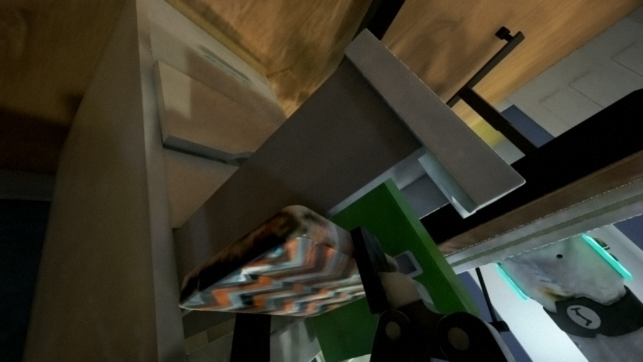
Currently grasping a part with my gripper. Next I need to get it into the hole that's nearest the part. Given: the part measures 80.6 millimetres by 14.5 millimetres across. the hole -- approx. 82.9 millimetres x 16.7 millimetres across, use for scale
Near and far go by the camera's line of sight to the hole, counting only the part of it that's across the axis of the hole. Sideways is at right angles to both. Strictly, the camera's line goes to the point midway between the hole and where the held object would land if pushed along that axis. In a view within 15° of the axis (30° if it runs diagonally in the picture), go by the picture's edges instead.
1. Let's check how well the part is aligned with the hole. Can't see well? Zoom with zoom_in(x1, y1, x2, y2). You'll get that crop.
zoom_in(180, 22, 520, 362)
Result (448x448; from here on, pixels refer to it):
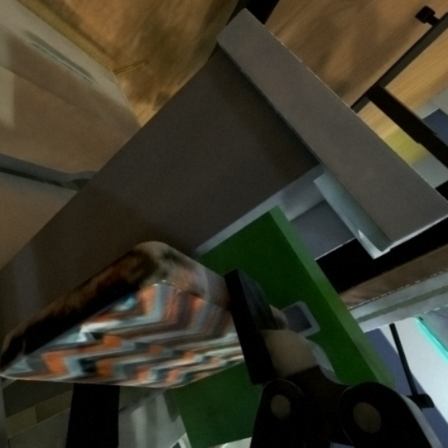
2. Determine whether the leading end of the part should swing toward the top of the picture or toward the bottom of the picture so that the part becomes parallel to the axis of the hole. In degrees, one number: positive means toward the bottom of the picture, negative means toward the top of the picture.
-18.8
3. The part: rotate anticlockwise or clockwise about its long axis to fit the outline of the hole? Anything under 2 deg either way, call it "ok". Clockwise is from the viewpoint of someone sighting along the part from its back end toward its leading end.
ok
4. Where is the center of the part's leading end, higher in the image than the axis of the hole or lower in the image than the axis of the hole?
Higher
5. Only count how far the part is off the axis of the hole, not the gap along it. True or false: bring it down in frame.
True
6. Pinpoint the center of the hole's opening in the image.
(250, 341)
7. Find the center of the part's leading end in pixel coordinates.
(228, 352)
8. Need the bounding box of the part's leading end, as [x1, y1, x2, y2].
[175, 313, 294, 388]
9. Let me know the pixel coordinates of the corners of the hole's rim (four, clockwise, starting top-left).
(200, 349), (298, 303), (315, 331), (210, 374)
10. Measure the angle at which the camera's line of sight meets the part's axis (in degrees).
30.2 deg
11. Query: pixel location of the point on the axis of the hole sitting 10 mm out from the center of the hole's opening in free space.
(243, 346)
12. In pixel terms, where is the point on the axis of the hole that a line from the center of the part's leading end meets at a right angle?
(228, 355)
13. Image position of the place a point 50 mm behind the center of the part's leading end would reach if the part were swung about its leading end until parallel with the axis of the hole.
(169, 388)
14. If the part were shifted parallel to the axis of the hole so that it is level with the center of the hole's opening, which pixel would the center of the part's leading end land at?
(250, 339)
